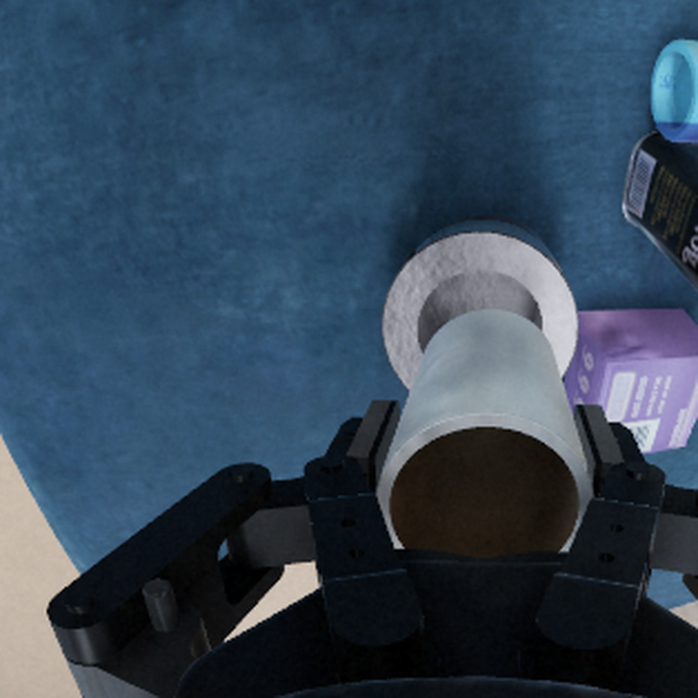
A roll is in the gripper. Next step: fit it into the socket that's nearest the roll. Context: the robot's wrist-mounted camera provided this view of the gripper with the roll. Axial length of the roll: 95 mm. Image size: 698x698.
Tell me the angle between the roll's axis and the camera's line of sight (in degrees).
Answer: 18.1
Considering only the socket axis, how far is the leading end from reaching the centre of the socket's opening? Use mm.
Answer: Unclear at this size: roughly 14 to 42 mm. A closer look would help.
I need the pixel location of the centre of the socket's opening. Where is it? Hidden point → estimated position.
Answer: (479, 329)
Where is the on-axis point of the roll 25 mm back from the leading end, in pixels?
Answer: (487, 397)
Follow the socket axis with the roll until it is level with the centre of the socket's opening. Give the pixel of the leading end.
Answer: (489, 342)
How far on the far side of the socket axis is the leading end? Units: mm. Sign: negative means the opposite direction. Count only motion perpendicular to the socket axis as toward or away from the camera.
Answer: 5.0
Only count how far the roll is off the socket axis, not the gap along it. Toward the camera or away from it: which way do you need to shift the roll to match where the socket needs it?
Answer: Toward
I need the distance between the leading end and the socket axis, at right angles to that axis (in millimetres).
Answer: 6.5
